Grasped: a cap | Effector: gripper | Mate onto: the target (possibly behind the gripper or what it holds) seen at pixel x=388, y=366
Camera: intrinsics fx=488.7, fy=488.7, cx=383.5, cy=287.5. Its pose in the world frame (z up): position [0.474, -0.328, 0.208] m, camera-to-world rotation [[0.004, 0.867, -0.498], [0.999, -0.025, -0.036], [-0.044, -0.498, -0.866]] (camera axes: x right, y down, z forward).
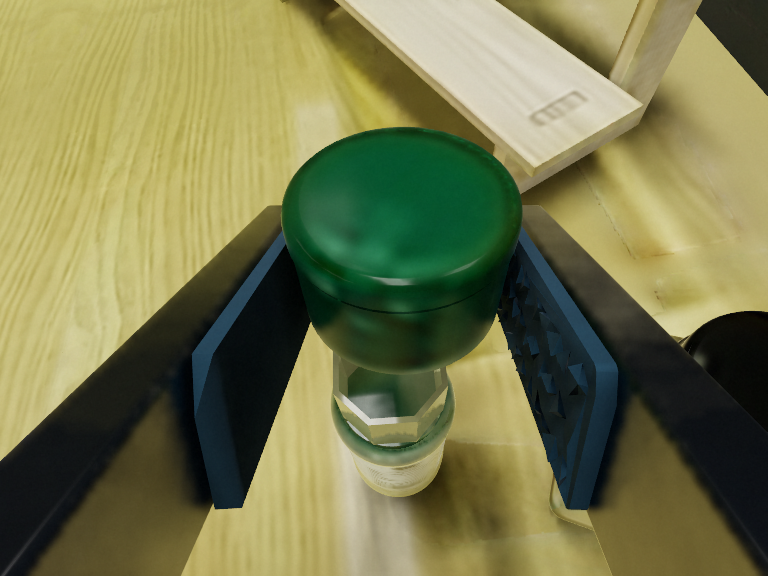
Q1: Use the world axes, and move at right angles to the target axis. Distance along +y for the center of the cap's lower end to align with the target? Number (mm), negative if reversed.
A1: -3.6
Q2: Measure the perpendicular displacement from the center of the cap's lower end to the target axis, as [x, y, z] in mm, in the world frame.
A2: [1.9, -3.6, 0.0]
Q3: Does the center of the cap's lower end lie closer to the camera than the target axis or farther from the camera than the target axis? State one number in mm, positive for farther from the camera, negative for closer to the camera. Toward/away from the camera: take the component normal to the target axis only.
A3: 1.8
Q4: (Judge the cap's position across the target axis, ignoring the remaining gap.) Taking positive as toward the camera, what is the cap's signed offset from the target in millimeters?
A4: -1.8 mm
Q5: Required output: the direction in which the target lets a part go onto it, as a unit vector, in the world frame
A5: [0.00, 0.00, -1.00]
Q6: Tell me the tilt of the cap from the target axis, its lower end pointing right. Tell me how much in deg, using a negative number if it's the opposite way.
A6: -1
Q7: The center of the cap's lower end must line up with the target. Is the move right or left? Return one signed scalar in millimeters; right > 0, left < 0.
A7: -3.7
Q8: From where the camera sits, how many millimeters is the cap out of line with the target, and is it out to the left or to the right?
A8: 3.7 mm, to the right
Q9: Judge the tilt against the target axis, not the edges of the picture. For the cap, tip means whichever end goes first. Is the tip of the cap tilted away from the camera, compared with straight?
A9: No
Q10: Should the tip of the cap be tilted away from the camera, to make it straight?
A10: Yes
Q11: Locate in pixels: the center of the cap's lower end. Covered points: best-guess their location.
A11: (401, 290)
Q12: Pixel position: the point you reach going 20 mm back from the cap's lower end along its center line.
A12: (400, 209)
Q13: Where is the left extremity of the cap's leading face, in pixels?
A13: (307, 295)
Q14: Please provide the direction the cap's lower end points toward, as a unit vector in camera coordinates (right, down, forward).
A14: [0.04, 0.61, 0.79]
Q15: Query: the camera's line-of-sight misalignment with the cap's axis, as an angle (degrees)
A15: 37°
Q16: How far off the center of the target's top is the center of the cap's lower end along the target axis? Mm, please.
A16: 33.1 mm
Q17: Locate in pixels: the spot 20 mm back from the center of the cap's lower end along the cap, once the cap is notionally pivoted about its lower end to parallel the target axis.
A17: (400, 223)
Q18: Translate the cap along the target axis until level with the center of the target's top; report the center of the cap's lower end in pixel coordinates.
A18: (403, 358)
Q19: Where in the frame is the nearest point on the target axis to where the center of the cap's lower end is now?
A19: (381, 300)
